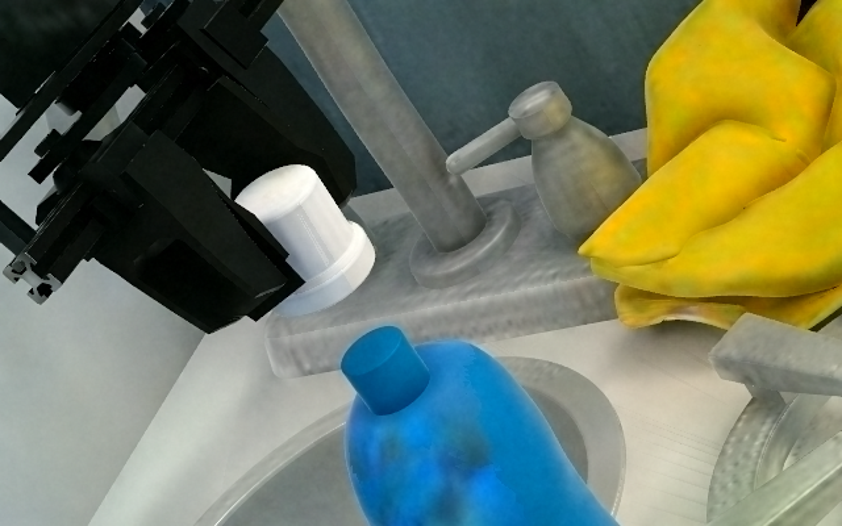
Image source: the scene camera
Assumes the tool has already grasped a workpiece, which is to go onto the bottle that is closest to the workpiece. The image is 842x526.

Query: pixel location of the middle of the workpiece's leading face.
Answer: [322, 278]

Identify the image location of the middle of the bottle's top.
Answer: [370, 349]

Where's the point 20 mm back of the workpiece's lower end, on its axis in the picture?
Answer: [278, 205]

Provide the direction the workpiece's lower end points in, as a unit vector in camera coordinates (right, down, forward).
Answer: [0.43, 0.76, 0.49]

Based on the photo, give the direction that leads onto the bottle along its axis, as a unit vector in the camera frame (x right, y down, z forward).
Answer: [0.50, 0.73, 0.46]

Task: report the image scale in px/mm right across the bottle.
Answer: 4.7

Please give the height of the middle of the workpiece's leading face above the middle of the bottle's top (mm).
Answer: 20 mm

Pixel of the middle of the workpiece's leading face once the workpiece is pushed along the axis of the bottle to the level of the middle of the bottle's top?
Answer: [370, 347]

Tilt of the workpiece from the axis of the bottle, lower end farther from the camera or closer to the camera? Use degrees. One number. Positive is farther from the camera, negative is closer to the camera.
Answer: 3

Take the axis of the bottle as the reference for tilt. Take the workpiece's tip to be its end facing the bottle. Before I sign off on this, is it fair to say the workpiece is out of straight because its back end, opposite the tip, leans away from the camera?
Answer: No

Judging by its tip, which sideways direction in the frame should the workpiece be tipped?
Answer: Right

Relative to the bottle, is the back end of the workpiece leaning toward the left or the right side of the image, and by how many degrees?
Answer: Toward the right side, 4 degrees
